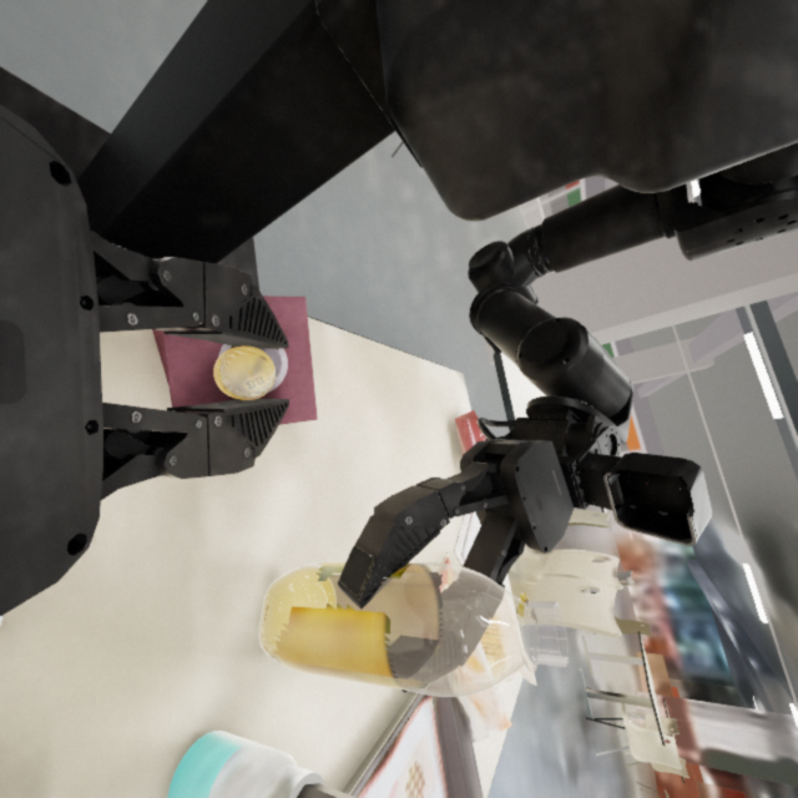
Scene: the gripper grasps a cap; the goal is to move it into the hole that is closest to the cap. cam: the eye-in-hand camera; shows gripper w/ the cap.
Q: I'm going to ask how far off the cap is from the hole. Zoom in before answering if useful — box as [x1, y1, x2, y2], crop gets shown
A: [160, 300, 290, 430]
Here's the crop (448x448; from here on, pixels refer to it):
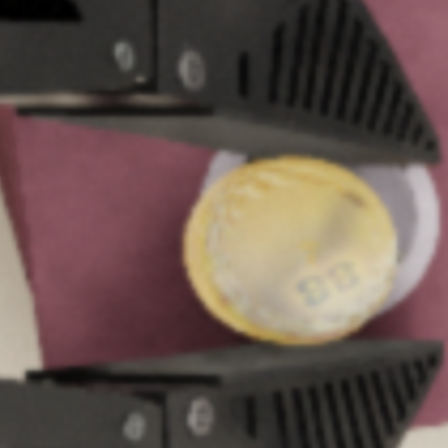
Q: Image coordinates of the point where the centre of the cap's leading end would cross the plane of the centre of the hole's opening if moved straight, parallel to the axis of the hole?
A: x=282, y=250
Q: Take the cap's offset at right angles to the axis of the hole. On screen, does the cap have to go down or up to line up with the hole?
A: Up
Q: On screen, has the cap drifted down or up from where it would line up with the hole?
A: Down
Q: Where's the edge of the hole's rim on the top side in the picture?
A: x=321, y=125
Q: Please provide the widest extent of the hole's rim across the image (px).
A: 194
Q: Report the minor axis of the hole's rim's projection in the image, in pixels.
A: 179
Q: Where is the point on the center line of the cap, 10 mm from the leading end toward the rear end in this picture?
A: x=296, y=251
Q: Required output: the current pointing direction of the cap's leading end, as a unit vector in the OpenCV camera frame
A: [-0.57, -0.07, 0.82]
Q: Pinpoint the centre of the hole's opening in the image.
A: x=324, y=216
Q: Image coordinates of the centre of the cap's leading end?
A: x=284, y=251
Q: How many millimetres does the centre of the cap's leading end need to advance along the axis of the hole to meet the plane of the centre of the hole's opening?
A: Can't tell exactly when looking along the axis: probably 8 to 33 mm. A look from the side would settle it.
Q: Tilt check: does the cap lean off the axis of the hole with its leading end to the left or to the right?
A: left
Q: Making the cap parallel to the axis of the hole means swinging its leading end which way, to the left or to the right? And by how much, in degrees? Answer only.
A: 9° right
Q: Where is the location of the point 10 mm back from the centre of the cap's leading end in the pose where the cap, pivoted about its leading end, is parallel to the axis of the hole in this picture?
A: x=285, y=251
